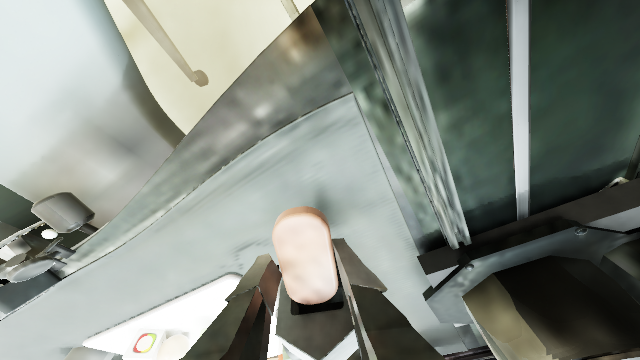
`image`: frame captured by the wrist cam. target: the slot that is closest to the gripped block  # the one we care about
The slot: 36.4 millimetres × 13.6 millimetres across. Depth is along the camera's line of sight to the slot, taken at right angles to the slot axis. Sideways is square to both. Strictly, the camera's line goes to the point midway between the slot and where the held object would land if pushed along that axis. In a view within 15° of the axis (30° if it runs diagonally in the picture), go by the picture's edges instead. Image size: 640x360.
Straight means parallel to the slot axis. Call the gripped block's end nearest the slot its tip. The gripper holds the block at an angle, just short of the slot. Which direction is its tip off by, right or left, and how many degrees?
Left, 8 degrees
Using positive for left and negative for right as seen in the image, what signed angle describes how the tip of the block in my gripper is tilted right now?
8°
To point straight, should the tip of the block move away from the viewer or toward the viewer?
away
